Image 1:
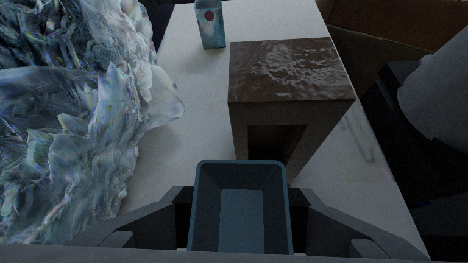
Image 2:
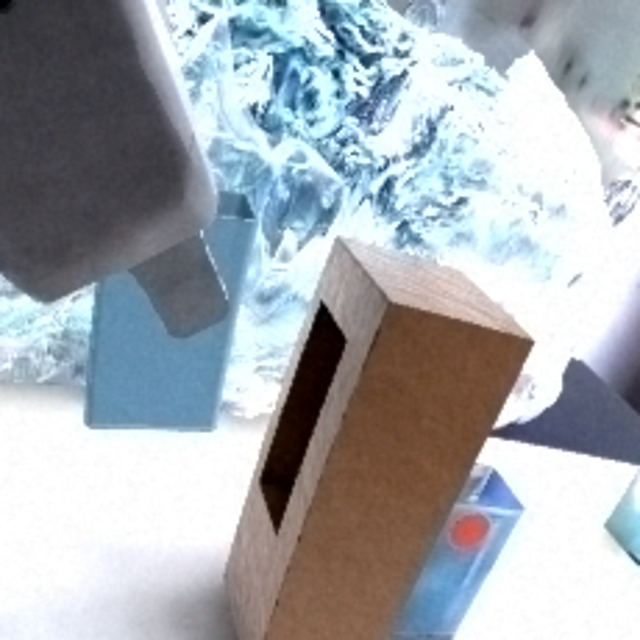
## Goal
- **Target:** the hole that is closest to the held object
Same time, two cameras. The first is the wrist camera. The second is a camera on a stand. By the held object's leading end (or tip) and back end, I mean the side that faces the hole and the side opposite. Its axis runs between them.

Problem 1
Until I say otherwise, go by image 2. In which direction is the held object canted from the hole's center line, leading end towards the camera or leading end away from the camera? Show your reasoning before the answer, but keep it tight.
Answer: If it were straight, the held object would be seen about 77° from end-on
It's seen about 80° from end-on
Its back end leans 80 - 77 = 3° away from the camera, so its leading end points towards the camera
Answer: towards
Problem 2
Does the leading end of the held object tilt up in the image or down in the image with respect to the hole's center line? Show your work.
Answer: Leading end at (230, 313)
30 mm back along its center line: (132, 306)
If it were straight, that would be at (133, 297)
The difference has a component of 8.7 px down in the image
At about 3.43 px/mm, that's 8.7 / 3.43 = 2.5 mm
Its back end leans asin(2.5 / 30) = 5° that way, so its leading end points up in the image
Answer: up
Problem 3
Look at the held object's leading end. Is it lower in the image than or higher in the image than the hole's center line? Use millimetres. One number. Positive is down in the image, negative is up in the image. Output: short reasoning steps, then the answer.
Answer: Leading end at (230, 313), hole at (297, 419)
Gap along the axis ≈ 24.7 mm
Pushed straight in, it lands at (306, 327)
Its miss has a component of 92.3 px up in the image
Scale that way ≈ 3.23 px/mm
Offset = 92.3 / 3.23 = 28.6 mm
Answer: -28.6
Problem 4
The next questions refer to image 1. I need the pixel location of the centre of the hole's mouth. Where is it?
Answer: (270, 152)
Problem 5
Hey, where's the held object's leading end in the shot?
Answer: (241, 178)
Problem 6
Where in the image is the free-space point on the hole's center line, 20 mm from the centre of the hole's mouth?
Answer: (273, 181)
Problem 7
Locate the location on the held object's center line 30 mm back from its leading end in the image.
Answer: (240, 247)
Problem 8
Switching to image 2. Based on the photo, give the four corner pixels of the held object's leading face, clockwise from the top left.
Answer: (248, 193), (261, 221), (217, 433), (208, 387)
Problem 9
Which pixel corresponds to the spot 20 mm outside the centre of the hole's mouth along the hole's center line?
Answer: (234, 410)
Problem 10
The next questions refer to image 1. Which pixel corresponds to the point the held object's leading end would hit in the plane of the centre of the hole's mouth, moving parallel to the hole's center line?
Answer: (241, 136)
